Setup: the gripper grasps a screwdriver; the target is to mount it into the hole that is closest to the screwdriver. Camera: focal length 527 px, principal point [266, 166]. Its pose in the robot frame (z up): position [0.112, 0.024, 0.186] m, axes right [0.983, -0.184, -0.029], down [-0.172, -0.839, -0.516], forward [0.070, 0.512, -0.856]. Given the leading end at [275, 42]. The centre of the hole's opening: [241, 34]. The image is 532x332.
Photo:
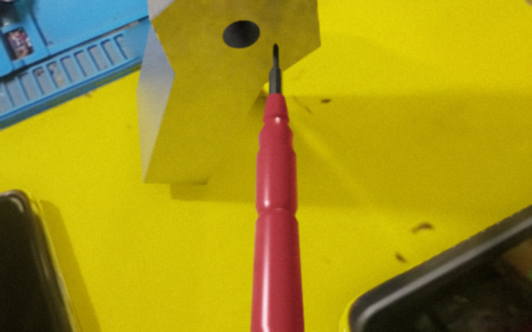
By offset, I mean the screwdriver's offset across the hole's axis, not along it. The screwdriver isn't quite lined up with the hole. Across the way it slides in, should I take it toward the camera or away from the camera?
toward

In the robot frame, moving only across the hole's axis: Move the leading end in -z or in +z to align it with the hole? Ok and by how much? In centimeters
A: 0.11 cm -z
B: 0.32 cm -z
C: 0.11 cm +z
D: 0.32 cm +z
D

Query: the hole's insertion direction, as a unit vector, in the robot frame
[0.00, 1.00, 0.00]

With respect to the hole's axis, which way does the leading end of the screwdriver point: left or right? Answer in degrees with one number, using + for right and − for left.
11

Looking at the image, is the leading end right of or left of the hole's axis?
Right

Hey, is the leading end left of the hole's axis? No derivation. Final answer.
No

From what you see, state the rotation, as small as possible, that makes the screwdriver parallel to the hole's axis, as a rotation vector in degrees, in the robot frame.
[-1, 0, 11]

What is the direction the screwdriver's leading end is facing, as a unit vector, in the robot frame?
[0.19, 0.98, 0.01]

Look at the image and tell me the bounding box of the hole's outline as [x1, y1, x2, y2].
[222, 20, 260, 48]

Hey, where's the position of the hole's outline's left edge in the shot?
[223, 39]

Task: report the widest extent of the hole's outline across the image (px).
38 px

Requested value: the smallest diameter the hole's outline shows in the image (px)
28 px

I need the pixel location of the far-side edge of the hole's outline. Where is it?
[245, 47]

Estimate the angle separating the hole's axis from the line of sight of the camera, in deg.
45°

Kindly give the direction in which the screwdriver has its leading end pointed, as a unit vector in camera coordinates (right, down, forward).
[0.00, -0.86, 0.51]

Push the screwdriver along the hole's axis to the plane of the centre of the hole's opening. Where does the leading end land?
[274, 37]
